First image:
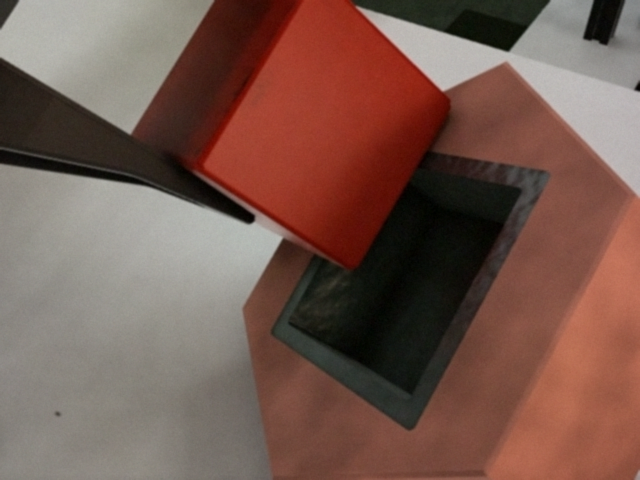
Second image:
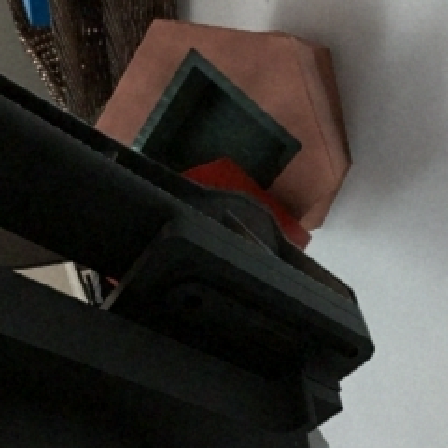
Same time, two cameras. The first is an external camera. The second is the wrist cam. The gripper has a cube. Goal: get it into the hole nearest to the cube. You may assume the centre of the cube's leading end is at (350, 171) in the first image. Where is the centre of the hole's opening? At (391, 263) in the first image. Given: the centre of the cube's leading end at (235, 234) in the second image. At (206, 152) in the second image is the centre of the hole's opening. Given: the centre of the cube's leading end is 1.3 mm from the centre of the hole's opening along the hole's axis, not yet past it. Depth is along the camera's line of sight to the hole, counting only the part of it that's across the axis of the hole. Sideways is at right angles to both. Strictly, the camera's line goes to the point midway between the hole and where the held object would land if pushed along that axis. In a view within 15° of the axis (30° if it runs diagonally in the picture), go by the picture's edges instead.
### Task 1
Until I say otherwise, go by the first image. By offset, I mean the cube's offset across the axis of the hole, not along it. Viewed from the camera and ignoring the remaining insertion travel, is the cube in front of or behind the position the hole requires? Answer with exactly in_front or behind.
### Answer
behind
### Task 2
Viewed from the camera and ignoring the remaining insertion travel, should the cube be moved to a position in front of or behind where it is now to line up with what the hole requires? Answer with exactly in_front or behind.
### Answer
in_front
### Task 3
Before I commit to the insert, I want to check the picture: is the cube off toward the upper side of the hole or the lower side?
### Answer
It's off toward the upper side in the picture.
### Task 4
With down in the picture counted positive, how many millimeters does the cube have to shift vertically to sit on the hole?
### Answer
12.9 mm
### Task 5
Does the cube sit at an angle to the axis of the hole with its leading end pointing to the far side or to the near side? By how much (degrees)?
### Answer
0°
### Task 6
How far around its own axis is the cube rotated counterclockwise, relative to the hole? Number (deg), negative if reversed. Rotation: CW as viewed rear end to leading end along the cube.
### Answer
-1
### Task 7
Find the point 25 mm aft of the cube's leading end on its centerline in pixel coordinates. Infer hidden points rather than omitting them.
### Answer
(286, 122)
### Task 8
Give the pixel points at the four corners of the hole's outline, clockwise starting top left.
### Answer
(379, 159), (523, 188), (408, 401), (286, 323)
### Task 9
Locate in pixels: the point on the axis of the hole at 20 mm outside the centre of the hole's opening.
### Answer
(334, 224)
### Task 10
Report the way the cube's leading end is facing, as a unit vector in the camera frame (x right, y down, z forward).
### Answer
[0.69, 0.46, 0.56]
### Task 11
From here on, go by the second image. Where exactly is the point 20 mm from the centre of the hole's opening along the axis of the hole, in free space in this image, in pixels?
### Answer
(186, 158)
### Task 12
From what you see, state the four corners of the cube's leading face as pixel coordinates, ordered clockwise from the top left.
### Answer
(227, 155), (314, 236), (243, 305), (165, 233)
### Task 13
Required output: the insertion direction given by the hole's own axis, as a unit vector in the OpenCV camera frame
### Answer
[0.29, -0.31, 0.91]
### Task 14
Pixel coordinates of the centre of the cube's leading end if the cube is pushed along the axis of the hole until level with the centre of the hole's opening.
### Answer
(236, 233)
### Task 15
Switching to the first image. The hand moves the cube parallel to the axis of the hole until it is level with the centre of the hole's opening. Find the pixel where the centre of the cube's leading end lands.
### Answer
(354, 174)
